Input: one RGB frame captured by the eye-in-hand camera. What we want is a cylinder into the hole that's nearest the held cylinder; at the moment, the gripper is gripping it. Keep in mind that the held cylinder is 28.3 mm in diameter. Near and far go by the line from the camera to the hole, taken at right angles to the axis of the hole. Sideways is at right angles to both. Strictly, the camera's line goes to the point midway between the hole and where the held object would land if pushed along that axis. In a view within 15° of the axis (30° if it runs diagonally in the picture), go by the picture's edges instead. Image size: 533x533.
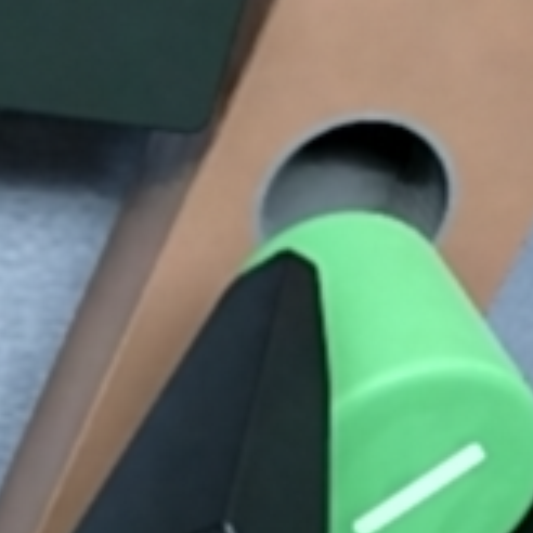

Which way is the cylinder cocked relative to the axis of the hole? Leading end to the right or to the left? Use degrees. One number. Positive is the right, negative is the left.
-1
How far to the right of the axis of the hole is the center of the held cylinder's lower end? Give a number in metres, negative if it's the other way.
-0.0092
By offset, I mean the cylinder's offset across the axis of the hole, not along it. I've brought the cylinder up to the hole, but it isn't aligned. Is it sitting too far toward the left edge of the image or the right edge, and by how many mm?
The left edge, 9.2 mm
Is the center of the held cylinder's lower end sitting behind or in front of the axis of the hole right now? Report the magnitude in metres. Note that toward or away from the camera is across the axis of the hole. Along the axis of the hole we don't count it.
in front, 0.0103 m
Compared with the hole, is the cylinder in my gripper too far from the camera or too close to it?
It's too close to the camera.
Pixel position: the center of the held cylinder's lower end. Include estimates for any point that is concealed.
x=331, y=312
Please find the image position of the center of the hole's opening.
x=357, y=208
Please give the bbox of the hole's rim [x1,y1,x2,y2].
[261, 119, 448, 291]
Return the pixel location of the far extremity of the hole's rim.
x=391, y=278
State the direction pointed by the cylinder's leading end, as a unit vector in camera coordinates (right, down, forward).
[-0.28, -0.36, 0.89]
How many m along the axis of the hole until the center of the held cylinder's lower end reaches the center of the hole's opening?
0.0303 m
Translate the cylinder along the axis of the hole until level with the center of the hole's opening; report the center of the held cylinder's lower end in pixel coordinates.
x=273, y=185
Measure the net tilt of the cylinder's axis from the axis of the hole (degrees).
1 deg
